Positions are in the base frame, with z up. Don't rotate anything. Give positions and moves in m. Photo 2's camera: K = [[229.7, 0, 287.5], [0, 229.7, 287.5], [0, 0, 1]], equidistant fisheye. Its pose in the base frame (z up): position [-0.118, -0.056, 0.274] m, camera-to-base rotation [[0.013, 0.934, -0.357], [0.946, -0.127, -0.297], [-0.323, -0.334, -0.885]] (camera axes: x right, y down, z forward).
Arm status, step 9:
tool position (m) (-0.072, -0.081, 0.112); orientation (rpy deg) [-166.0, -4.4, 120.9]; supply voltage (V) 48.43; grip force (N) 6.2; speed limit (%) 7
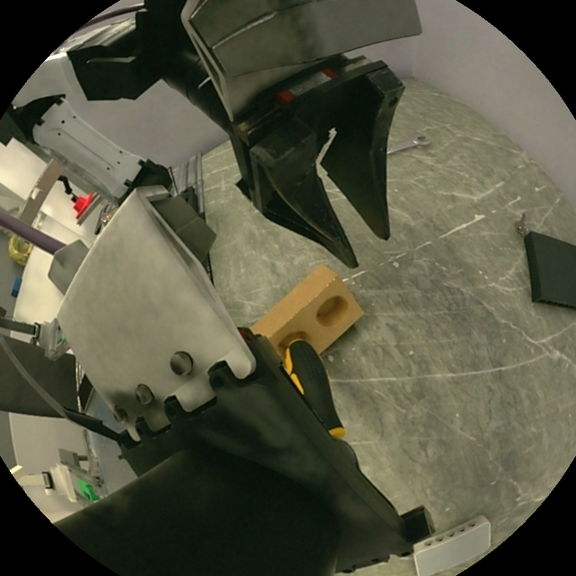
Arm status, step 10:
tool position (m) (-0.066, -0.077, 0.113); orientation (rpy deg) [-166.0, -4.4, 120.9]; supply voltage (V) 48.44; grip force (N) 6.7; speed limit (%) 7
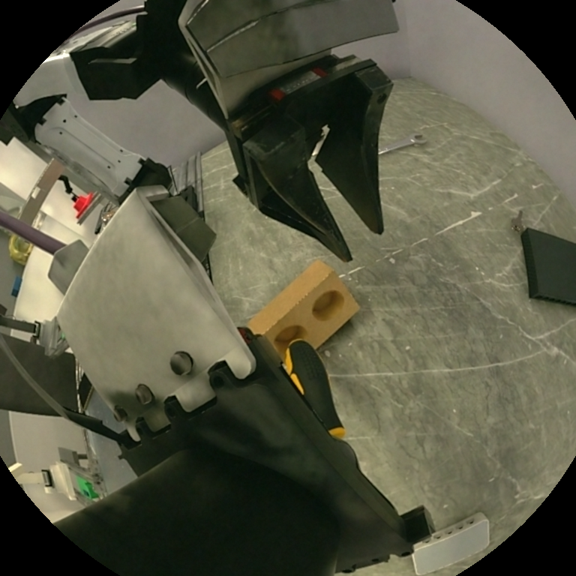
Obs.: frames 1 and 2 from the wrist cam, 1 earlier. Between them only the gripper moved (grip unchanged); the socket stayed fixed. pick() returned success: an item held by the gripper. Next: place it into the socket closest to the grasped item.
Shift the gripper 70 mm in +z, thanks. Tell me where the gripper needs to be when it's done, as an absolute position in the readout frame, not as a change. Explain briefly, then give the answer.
Now at (-0.066, -0.077, 0.113)
Move by (0.000, 0.000, 0.070)
x: -0.066 + 0.000 = -0.066
y: -0.077 + 0.000 = -0.077
z: 0.113 + 0.070 = 0.183
Final answer: (-0.066, -0.077, 0.183)
